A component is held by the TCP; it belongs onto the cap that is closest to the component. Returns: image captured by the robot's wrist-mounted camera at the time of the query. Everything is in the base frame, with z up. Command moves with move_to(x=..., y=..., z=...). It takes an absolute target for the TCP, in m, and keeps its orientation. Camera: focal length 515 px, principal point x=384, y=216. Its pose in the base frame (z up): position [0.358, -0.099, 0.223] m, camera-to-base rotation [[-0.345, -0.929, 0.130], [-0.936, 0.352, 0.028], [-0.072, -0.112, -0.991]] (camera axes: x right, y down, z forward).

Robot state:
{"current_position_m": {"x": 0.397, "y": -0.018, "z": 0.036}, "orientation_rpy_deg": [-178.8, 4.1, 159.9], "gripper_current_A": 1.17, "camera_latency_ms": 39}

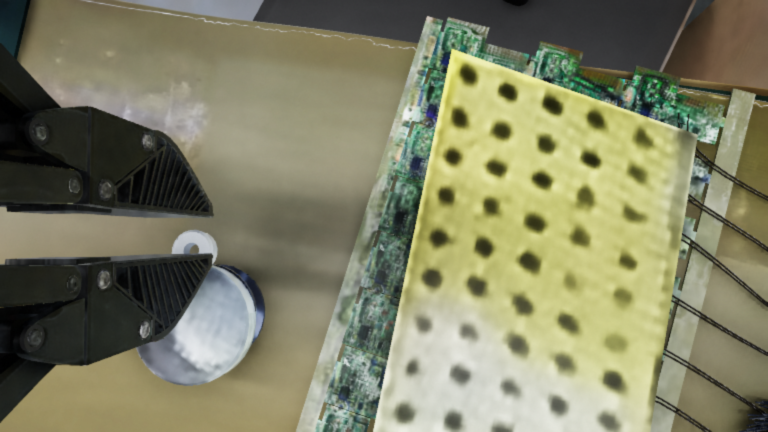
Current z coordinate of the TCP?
0.036
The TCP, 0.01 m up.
move_to(x=0.397, y=-0.018, z=0.046)
